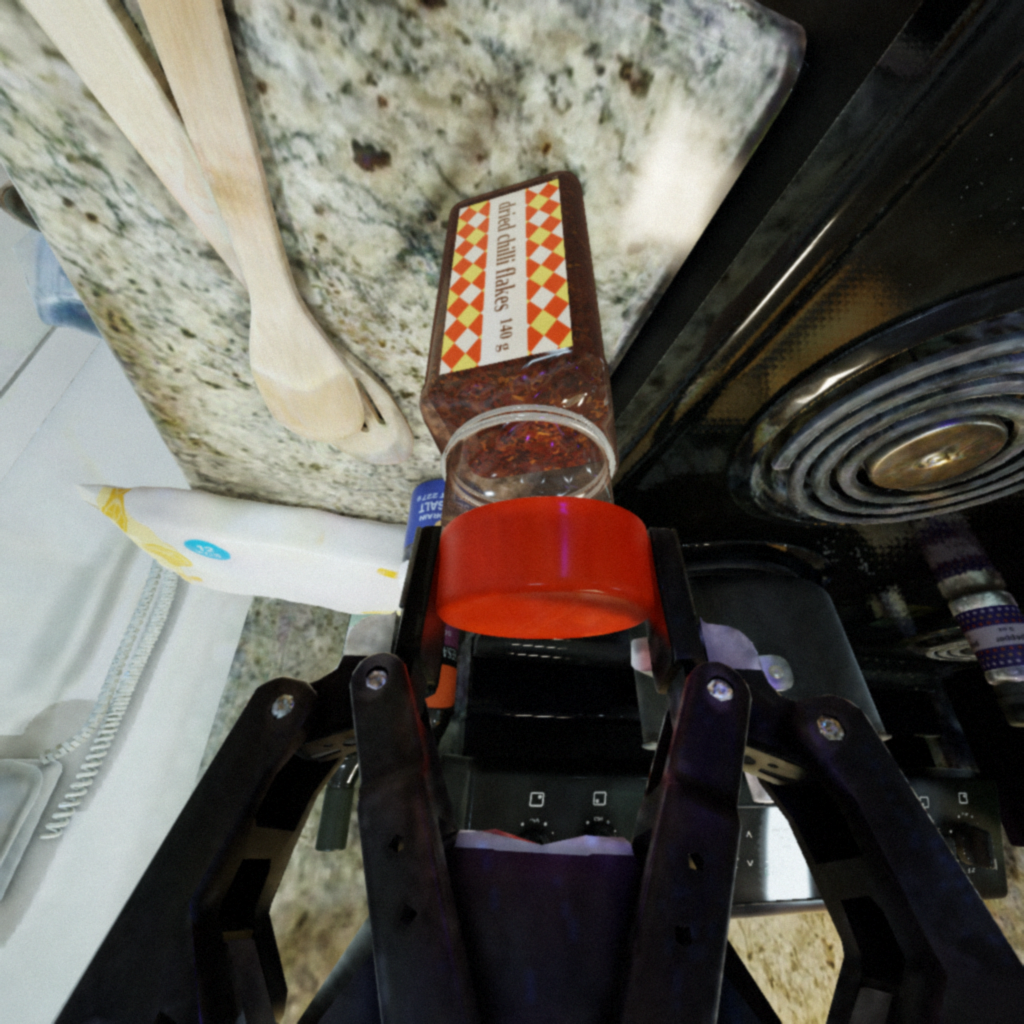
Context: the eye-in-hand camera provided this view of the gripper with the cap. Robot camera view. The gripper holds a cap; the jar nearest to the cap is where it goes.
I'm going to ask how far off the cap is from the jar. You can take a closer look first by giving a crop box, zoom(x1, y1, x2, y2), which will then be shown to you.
zoom(310, 360, 740, 790)
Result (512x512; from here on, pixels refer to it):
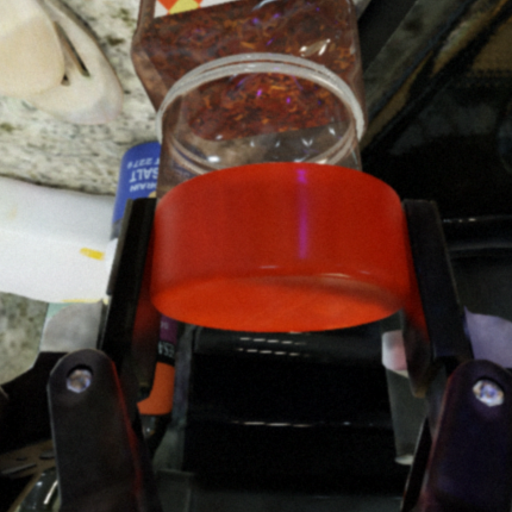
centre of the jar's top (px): [259, 204]
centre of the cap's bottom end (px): [276, 216]
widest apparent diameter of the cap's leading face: 244 px
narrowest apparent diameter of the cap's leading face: 95 px
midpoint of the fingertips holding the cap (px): [278, 210]
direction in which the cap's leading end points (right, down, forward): [0.01, -0.90, 0.44]
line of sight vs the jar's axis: 62 degrees
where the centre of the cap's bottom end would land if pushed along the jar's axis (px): [275, 199]
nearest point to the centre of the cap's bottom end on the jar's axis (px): [259, 221]

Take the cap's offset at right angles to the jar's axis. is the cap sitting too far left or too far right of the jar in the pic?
too far right

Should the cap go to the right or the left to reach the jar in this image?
The left

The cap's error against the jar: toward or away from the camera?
Toward

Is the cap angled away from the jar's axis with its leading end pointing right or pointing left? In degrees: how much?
0 degrees

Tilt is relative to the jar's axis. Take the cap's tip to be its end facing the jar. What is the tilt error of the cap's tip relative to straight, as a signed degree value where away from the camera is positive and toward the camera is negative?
-4°

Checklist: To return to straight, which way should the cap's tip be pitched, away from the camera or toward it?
The tip should be pitched 4° away from the camera.
